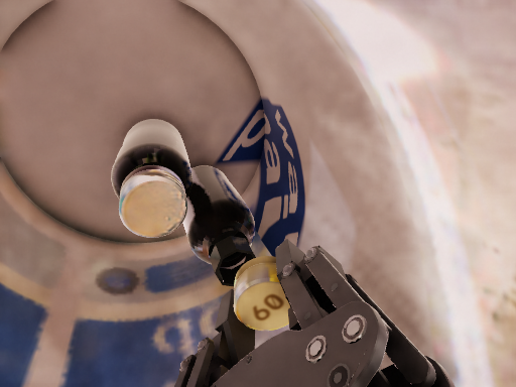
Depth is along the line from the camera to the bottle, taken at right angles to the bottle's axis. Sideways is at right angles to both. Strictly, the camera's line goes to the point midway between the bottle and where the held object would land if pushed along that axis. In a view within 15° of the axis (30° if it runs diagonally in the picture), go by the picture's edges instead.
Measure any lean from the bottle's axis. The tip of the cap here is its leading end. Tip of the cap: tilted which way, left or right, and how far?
15.9° to the right
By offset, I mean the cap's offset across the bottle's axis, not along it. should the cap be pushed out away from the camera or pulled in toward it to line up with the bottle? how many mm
pushed out away from the camera, 3.1 mm
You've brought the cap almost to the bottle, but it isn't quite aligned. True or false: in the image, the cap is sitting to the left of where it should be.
False
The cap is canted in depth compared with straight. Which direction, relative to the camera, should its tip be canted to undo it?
Toward the camera
